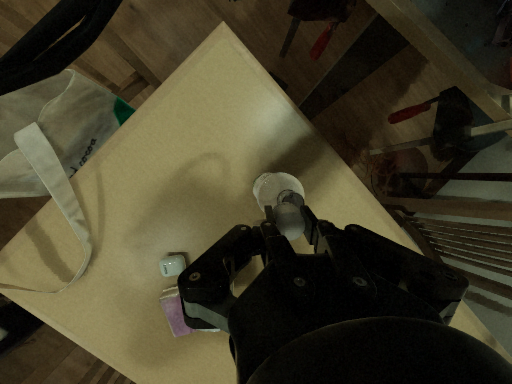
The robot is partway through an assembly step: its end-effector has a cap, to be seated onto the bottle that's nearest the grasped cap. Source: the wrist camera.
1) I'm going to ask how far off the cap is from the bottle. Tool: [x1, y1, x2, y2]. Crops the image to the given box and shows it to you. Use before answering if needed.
[250, 160, 350, 260]
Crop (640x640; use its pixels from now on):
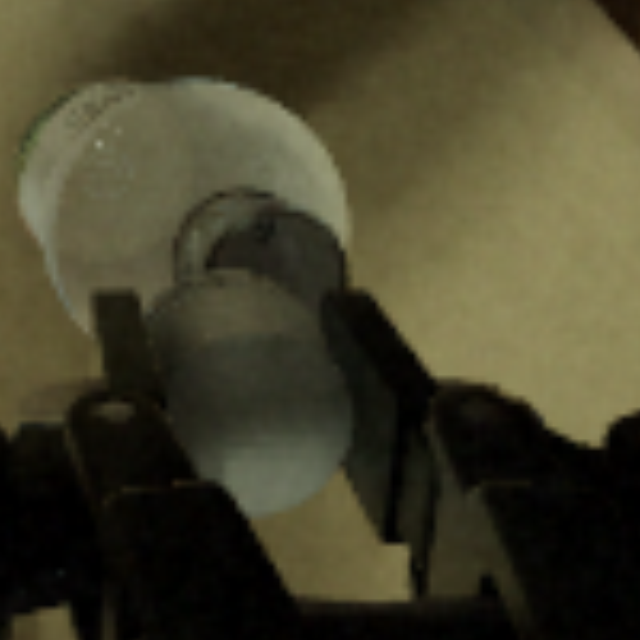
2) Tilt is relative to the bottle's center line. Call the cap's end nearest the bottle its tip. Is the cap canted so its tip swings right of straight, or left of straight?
Right
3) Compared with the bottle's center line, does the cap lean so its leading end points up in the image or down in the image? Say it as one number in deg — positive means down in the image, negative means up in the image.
-7
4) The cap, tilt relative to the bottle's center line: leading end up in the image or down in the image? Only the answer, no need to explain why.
up
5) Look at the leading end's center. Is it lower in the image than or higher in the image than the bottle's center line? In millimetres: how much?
lower, 12.6 mm
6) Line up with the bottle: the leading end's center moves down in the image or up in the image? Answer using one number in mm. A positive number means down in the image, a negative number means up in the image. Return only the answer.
-12.6
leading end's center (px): [222, 364]
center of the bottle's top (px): [276, 281]
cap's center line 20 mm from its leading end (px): [247, 418]
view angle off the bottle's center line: 21 degrees
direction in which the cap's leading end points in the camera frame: [-0.01, -0.25, 0.97]
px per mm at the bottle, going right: 5.9
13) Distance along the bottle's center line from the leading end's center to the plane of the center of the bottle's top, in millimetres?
Hard to tell at this size: probably 0 to 17 mm. A closer look would help.
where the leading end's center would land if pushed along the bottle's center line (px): [215, 356]
